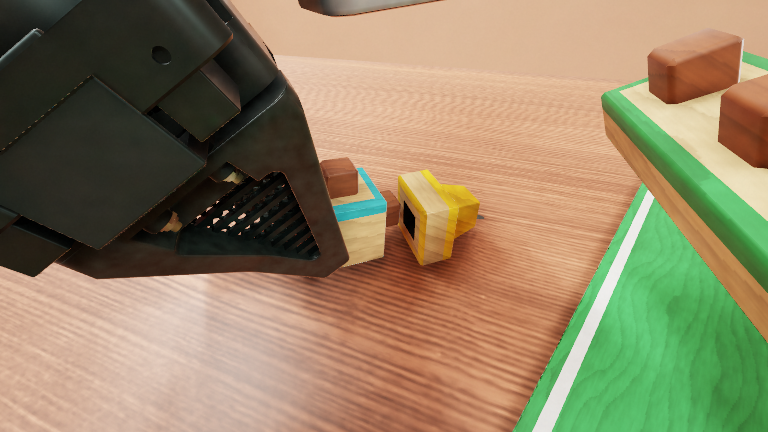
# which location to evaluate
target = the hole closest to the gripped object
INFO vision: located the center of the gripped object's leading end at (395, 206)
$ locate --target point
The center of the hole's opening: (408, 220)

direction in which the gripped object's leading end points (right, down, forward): [0.93, -0.19, 0.32]
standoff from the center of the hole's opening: 3 mm
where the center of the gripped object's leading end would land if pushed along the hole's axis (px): (401, 205)
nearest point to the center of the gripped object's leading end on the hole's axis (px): (402, 221)
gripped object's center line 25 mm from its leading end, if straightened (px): (344, 218)
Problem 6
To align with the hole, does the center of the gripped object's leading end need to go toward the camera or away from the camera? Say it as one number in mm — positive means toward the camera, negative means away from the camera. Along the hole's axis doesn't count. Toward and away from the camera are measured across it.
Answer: 7
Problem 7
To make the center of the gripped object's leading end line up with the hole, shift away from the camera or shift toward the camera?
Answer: toward
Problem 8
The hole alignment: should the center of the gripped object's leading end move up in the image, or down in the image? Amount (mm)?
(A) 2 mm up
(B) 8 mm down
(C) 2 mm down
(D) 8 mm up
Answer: B
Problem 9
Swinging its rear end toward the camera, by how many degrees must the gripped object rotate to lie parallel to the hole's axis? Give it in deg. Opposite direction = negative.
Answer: -5
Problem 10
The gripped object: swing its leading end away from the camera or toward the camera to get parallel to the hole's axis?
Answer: toward
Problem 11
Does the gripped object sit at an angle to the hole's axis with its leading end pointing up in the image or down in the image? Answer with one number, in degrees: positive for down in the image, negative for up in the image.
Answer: 1
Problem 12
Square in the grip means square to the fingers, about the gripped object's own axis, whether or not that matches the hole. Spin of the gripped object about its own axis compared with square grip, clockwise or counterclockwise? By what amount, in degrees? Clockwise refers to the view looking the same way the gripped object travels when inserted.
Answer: clockwise, 1°
